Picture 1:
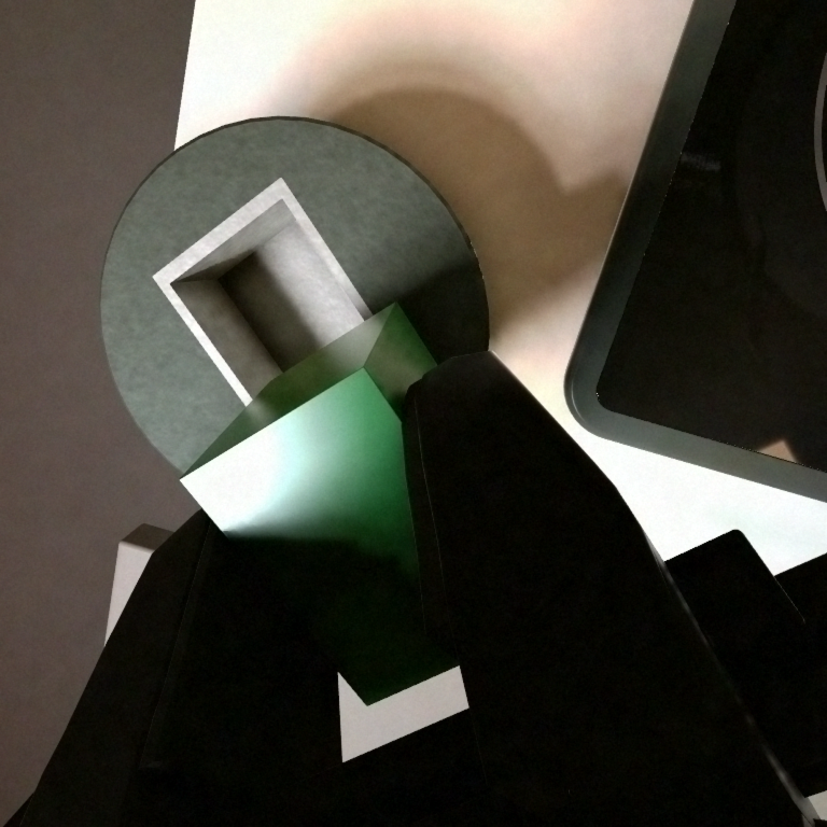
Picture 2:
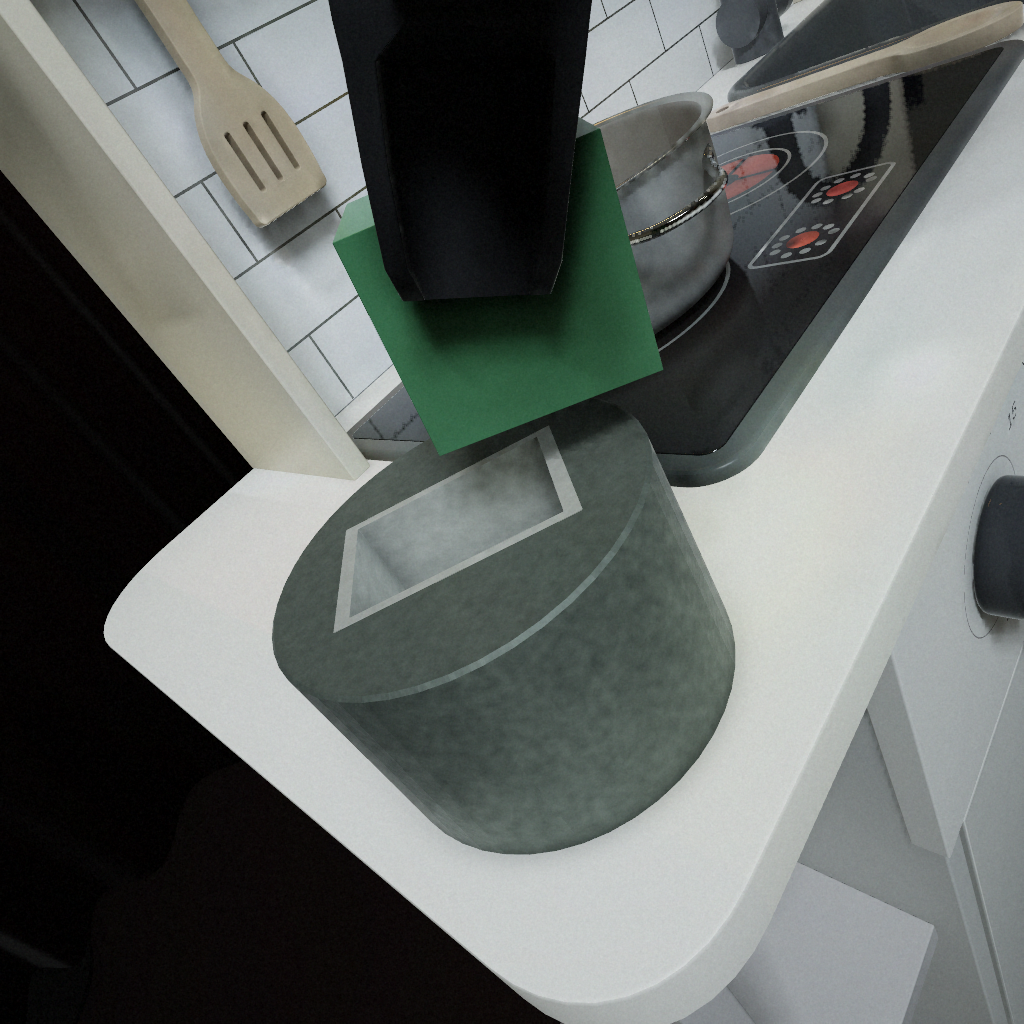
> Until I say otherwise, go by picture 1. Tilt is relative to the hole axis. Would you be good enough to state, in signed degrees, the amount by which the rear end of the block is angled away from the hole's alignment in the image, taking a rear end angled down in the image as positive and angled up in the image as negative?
+6°
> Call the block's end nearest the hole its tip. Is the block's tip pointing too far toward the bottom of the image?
No
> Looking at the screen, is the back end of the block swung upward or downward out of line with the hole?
downward
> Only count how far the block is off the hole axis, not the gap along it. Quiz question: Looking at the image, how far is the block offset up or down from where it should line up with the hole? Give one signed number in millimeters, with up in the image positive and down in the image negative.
-15.7 mm
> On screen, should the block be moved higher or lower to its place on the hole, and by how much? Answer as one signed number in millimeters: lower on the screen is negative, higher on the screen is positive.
+15.7 mm
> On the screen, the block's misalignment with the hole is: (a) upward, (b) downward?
(b) downward
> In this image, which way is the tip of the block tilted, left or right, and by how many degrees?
Left, 2 degrees
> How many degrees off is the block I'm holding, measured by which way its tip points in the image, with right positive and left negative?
-2°
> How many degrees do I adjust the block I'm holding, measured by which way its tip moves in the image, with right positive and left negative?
2°
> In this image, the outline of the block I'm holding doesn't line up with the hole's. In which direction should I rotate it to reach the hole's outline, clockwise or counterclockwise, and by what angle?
Counterclockwise, 2°.
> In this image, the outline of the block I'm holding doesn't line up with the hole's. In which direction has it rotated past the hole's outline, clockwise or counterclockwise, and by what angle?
Clockwise, 2°.
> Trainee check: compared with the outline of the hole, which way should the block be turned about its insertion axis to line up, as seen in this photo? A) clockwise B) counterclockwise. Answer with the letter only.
B
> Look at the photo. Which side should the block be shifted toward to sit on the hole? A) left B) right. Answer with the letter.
A
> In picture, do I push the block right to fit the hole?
No
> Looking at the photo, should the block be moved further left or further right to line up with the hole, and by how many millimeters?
Further left, 21.8 mm
